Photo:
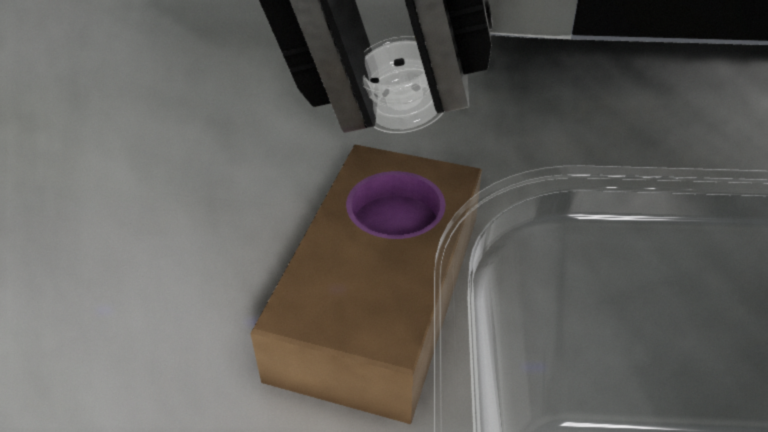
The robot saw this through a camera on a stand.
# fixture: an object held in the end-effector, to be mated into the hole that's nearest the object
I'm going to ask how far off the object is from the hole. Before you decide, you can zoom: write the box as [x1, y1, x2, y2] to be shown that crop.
[280, 10, 540, 270]
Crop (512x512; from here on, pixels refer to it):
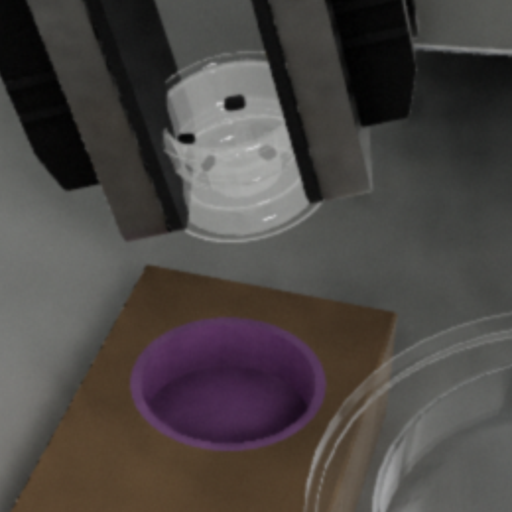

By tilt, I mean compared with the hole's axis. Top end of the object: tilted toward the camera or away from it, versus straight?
Toward

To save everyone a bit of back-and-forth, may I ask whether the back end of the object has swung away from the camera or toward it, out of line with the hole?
Toward

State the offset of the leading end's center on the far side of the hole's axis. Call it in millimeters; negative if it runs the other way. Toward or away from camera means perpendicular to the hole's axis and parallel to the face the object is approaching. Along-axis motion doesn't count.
3

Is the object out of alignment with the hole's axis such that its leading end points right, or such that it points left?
right

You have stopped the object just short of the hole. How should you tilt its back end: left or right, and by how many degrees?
Right, 11°

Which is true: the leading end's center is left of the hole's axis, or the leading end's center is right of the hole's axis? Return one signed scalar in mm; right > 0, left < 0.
2

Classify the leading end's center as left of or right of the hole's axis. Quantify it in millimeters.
right, 2 mm
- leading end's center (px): [249, 189]
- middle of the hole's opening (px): [228, 380]
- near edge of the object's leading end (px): [250, 247]
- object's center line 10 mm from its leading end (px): [232, 115]
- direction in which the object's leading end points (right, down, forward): [0.20, 0.67, 0.71]
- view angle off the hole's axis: 47°
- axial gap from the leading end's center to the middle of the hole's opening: 26 mm
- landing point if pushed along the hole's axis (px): [246, 364]
